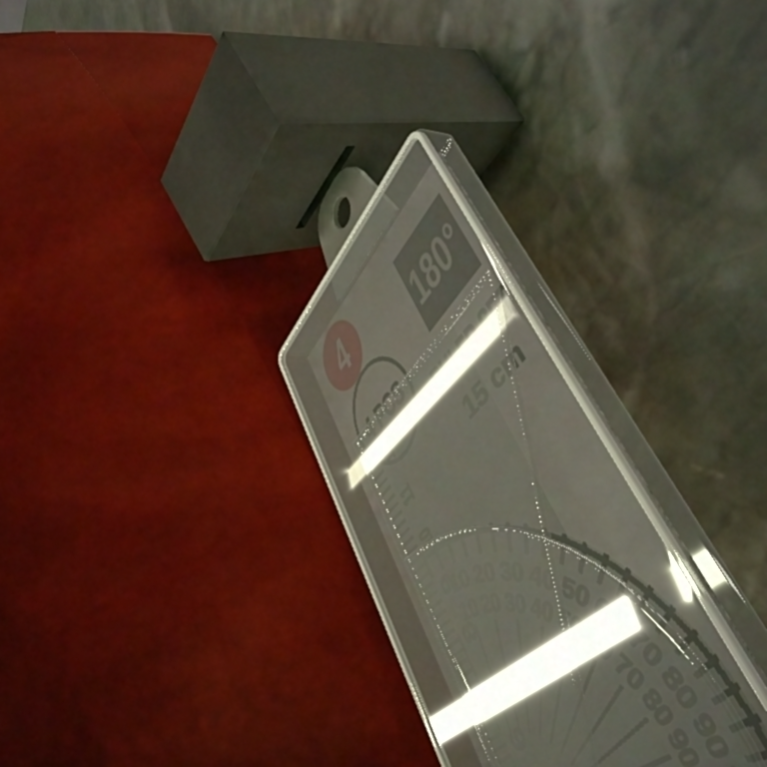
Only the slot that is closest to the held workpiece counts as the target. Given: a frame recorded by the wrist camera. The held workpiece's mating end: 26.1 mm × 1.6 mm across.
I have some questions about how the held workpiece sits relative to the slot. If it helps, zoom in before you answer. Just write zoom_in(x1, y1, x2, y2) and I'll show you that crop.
zoom_in(140, 10, 610, 480)
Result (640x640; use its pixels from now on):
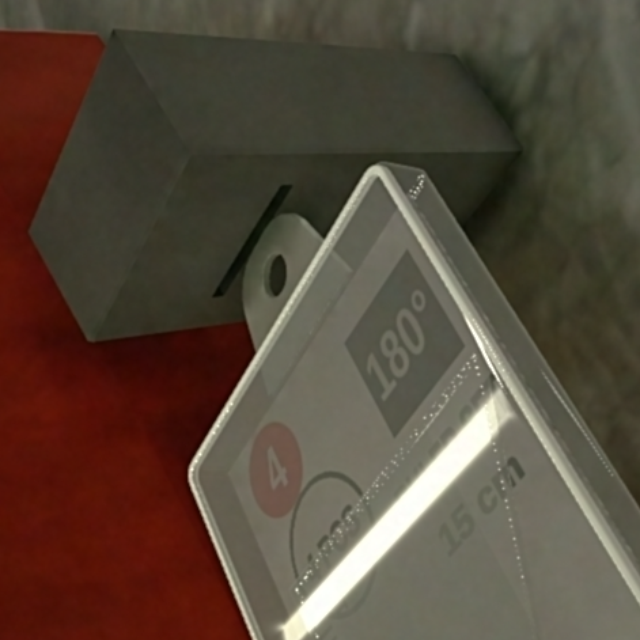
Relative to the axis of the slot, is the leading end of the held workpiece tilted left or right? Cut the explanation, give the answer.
Right
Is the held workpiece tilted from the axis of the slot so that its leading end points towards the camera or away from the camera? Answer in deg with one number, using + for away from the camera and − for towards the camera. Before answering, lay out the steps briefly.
If it were straight, the held workpiece would be seen about 61° from end-on
It's seen about 48° from end-on
Its tail end leans 61 - 48 = 13° towards the camera, so its leading end points away from the camera
Answer: 13
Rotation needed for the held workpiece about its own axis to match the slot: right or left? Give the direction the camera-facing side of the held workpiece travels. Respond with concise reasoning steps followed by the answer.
Across its leading end, its midline runs from (243, 272) to (279, 208)
Matched to the slot, that would run from (244, 272) to (278, 208)
So it's rolled about 2° right
Answer: Left
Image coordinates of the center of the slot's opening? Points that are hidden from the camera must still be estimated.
(250, 243)
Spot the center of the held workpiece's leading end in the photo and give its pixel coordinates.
(261, 241)
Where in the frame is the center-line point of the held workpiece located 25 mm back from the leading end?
(315, 351)
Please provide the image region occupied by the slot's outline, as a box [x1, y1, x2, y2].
[210, 184, 294, 297]
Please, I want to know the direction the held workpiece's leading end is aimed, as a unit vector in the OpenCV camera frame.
[-0.37, -0.80, 0.47]
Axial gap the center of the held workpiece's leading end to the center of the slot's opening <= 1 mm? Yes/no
Yes
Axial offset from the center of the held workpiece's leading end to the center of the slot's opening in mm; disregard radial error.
1.0 mm
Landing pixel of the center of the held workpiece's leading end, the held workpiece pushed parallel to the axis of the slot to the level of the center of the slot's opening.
(258, 237)
